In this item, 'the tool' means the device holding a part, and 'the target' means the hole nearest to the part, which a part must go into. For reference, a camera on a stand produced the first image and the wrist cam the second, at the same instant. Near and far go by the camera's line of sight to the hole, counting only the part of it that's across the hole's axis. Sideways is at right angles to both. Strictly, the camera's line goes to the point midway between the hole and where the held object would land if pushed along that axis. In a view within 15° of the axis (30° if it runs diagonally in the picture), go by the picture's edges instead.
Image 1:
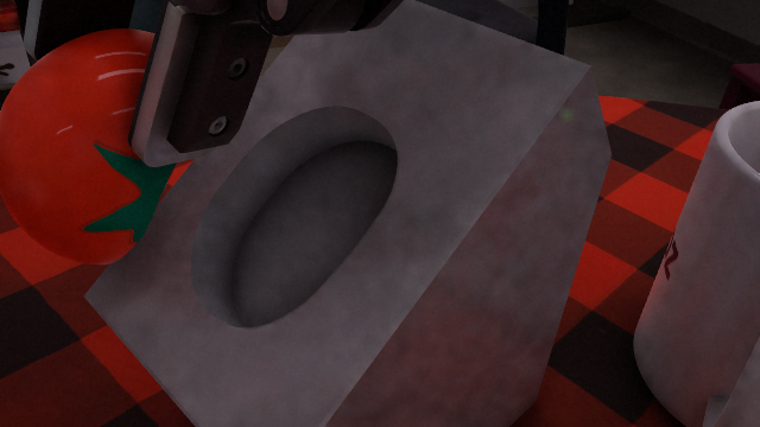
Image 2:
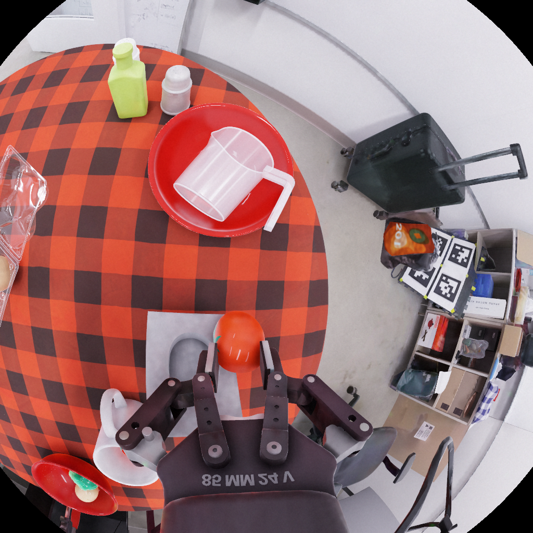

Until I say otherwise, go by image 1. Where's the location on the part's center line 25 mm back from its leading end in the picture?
(22, 131)

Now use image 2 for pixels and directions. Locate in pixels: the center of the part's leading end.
(238, 344)

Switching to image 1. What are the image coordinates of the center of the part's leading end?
(122, 149)

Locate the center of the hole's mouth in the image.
(286, 209)

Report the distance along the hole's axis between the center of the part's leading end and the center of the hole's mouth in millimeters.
19.5 mm

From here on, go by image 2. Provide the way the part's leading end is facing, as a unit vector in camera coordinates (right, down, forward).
[-0.24, 0.84, 0.49]

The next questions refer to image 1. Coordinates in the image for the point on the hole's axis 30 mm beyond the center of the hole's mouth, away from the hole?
(213, 149)

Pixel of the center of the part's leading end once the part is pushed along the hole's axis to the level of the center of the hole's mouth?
(172, 184)

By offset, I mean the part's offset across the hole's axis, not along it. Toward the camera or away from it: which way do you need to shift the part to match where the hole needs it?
Toward

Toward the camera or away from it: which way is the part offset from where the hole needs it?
Away

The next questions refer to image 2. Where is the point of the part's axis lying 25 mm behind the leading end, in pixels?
(243, 325)

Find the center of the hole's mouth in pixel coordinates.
(193, 364)

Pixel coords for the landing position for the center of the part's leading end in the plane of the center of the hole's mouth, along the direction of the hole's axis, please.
(233, 350)

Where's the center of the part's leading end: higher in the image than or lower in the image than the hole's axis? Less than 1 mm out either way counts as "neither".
Higher
